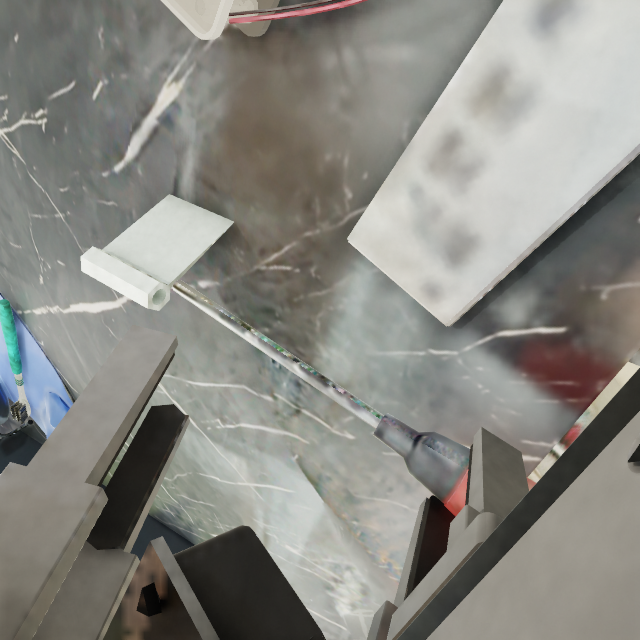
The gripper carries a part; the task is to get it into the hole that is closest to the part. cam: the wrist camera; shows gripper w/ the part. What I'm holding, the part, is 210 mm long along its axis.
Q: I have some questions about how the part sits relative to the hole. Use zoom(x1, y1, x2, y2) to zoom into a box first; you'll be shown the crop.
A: zoom(120, 220, 220, 320)
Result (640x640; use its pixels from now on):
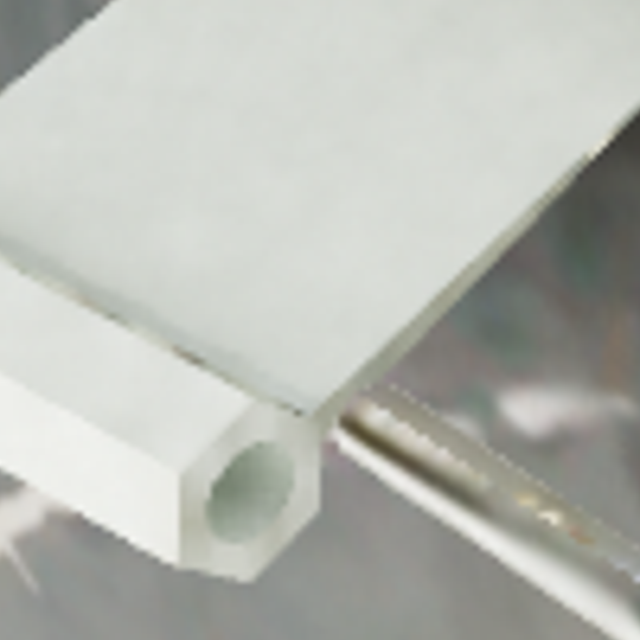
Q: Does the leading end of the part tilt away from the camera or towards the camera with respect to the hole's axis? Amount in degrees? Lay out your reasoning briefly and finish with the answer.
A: If it were straight, the part would be seen about 51° from end-on
It's seen about 54° from end-on
Its back end leans 54 - 51 = 3° away from the camera, so its leading end points towards the camera
So: 3° towards
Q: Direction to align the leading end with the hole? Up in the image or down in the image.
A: down
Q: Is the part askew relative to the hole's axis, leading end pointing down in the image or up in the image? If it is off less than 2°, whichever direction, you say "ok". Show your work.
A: Leading end at (362, 413)
10 mm back along its center line: (475, 492)
If it were straight, that would be at (479, 474)
The difference has a component of 17.1 px down in the image
At about 16.29 px/mm, that's 17.1 / 16.29 = 1.0 mm
Its back end leans asin(1.0 / 10) = 6° that way, so its leading end points up in the image
So: up
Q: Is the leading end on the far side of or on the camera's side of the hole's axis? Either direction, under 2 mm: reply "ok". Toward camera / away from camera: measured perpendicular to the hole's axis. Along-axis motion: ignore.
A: far side
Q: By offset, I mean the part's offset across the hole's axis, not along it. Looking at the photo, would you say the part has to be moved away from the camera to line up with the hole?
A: No
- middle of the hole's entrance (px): (251, 492)
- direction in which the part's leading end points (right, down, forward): [-0.79, -0.51, 0.33]
